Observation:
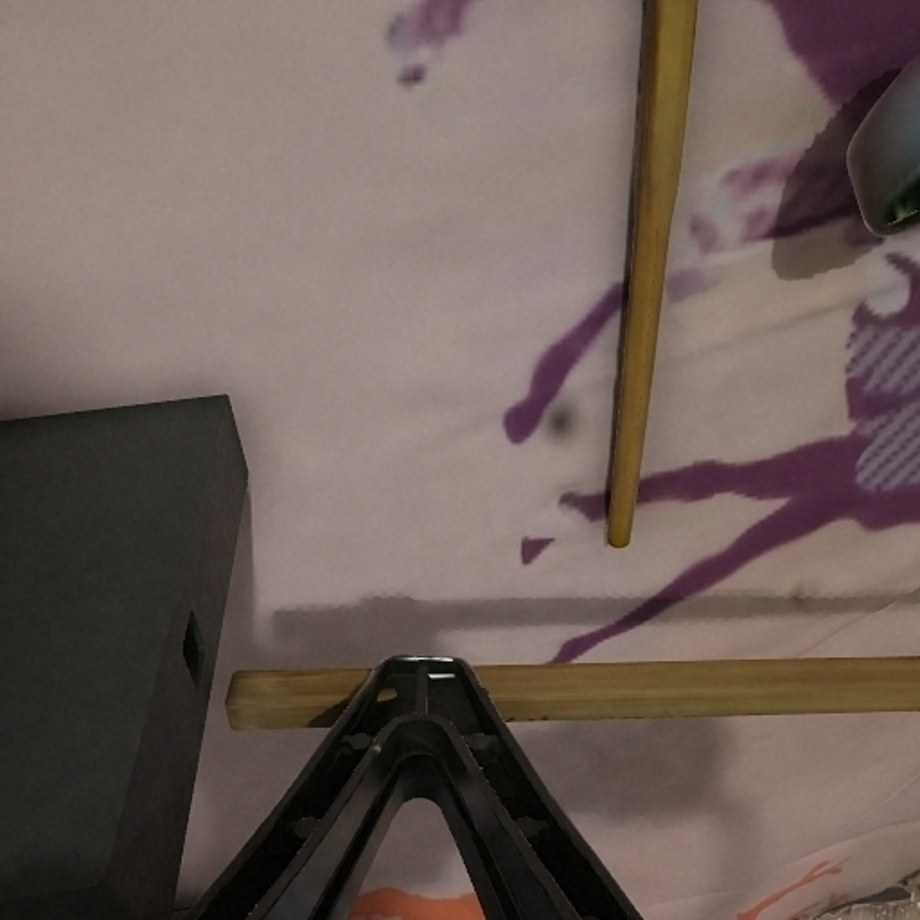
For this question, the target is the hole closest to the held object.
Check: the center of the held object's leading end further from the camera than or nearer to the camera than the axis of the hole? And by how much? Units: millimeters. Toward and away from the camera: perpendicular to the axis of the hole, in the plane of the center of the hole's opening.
further, 8.9 mm
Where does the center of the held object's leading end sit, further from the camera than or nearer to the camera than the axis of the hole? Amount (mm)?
further, 8.9 mm
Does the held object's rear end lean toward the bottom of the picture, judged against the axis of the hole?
yes
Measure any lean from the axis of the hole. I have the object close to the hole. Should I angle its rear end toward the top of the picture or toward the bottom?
Top
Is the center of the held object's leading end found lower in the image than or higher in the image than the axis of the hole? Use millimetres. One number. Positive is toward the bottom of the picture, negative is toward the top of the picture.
7.8
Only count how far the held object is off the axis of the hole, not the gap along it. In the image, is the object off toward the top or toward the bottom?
Bottom
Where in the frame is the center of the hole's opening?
[194, 649]
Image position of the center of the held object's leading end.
[230, 700]
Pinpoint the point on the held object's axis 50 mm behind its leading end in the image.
[560, 692]
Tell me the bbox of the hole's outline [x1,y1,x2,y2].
[181, 606, 206, 693]
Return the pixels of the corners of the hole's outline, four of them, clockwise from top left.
[191, 606], [206, 648], [197, 693], [181, 650]
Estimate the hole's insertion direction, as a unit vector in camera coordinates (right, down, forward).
[-0.99, 0.13, -0.08]
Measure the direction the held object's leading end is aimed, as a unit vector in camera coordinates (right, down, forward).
[-1.00, 0.00, -0.06]
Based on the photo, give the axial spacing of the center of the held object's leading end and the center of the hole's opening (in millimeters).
2.2 mm
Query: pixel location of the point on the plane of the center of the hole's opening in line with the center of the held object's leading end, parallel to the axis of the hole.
[215, 702]
